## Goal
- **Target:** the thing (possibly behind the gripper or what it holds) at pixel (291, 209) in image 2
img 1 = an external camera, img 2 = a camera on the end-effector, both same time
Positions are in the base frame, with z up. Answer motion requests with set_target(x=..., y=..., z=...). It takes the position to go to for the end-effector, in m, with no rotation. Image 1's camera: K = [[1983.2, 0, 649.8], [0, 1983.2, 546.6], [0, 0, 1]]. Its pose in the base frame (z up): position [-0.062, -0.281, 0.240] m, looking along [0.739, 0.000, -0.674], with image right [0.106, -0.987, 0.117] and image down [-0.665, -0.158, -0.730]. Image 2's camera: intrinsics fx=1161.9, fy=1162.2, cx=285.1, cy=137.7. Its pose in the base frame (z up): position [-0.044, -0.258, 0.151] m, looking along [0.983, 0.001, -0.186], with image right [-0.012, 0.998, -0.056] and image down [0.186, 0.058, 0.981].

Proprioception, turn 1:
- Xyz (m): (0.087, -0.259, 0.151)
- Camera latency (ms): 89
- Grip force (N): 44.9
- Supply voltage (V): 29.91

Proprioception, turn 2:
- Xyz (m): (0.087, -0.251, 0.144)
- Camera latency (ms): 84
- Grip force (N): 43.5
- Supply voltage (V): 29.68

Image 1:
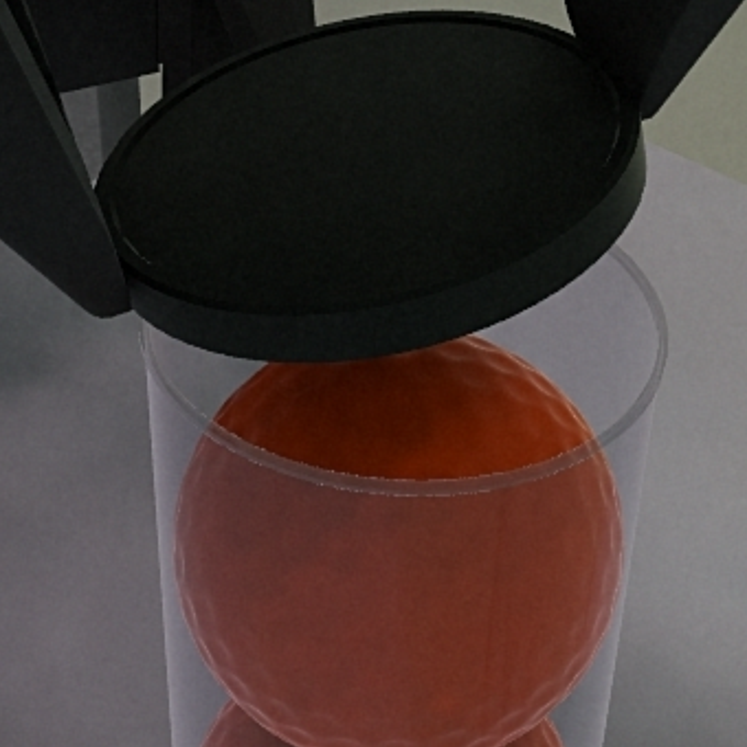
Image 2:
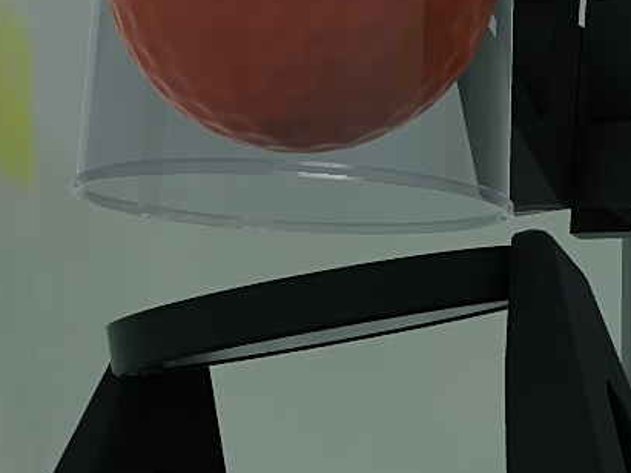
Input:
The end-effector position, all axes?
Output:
(0.087, -0.251, 0.144)
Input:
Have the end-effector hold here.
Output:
set_target(x=0.087, y=-0.251, z=0.144)
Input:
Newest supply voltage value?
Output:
29.68 V
